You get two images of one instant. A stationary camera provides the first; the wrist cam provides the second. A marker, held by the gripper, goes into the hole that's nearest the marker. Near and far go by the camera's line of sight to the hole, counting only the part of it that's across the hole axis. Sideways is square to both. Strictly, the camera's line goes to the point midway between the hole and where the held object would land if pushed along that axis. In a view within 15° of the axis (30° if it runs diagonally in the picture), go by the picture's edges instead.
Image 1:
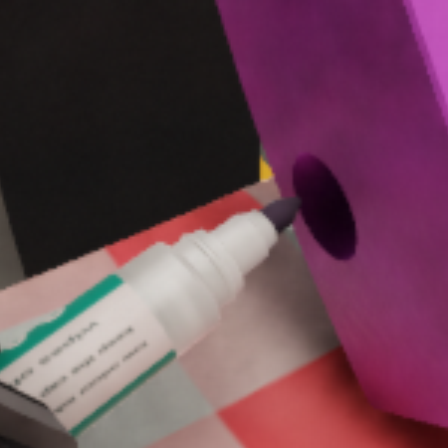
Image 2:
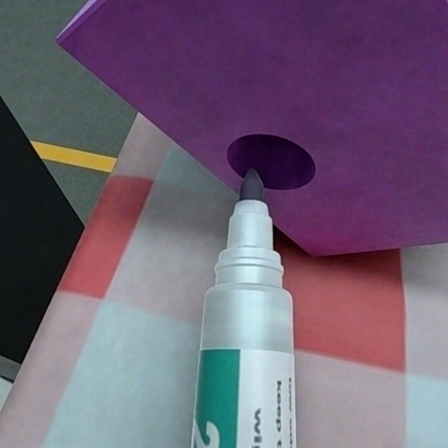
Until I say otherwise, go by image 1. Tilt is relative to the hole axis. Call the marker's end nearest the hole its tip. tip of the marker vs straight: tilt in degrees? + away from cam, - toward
+3°
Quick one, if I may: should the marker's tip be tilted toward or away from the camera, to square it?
Toward
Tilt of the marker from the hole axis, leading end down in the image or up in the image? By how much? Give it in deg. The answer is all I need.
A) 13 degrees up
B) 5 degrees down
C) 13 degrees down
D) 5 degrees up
A
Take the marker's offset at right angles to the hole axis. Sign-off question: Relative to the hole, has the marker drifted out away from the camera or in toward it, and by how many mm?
Out away from the camera, 2.0 mm
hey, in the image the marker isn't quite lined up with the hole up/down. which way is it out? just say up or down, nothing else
up
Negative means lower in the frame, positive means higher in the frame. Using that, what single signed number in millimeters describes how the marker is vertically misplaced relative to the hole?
+2.9 mm
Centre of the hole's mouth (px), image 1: (323, 207)
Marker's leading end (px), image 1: (299, 199)
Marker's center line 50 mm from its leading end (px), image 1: (75, 367)
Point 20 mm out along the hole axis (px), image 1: (224, 248)
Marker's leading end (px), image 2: (252, 169)
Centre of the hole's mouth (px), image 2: (270, 164)
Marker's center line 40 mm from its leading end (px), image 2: (245, 379)
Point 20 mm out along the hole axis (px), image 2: (249, 245)
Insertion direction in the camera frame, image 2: [0.24, -0.77, 0.59]
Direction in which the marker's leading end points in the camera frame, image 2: [0.03, -0.86, 0.51]
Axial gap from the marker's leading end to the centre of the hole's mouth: 2.8 mm
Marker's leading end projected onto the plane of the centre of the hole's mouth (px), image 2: (255, 159)
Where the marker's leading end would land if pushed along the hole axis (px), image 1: (312, 194)
